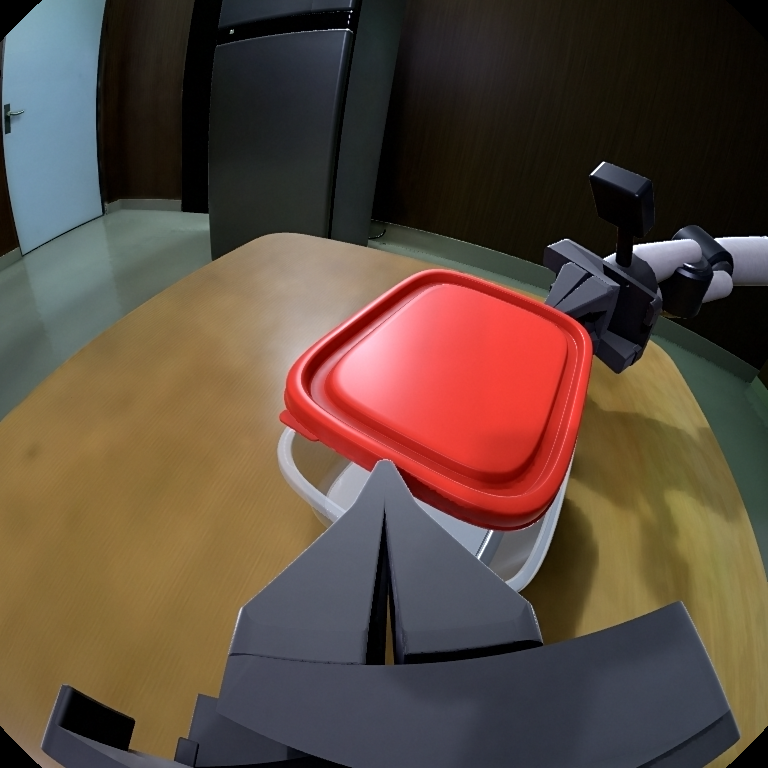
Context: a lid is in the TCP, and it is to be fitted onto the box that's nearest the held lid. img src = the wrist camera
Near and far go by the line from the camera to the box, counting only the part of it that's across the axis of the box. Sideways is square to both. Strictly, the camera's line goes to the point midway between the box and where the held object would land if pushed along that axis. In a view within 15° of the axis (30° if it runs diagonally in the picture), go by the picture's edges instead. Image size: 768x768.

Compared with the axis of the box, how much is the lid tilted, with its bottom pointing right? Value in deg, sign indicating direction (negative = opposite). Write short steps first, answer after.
Bottom at (465, 362)
10 mm back along its center line: (470, 346)
If it were straight, that would be at (471, 345)
The difference has a component of 1.4 px left
At about 2.15 px/mm, that's 1.4 / 2.15 = 0.7 mm
Its top leans asin(0.7 / 10) = 4° that way, so its bottom points right
So: 4
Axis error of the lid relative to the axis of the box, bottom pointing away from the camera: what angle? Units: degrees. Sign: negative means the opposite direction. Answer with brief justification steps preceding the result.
If it were straight, the lid would be seen about 57° from end-on
It's seen about 53° from end-on
Its top leans 57 - 53 = 4° closer to the camera, so its bottom points farther from the camera
So: 4
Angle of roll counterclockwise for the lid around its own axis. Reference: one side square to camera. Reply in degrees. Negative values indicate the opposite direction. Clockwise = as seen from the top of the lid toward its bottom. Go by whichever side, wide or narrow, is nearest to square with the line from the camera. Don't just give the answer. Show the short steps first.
Across its bottom, its midline runs from (362, 318) to (580, 415)
Square to the camera, that would run from (349, 331) to (581, 397)
So it's rolled about 13° clockwise
So: -13
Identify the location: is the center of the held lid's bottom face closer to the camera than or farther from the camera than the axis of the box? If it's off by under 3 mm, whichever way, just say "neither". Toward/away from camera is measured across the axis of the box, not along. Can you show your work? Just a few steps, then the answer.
Bottom at (465, 362), box at (461, 417)
Gap along the axis ≈ 17.1 mm
Pushed straight on, it lands at (455, 389)
Its miss has a component of 24.5 px farther from the camera
Scale that way ≈ 1.31 px/mm
Offset = 24.5 / 1.31 = 18.7 mm
So: farther
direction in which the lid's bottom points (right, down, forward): [-0.07, 0.72, 0.69]
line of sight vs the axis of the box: 48°
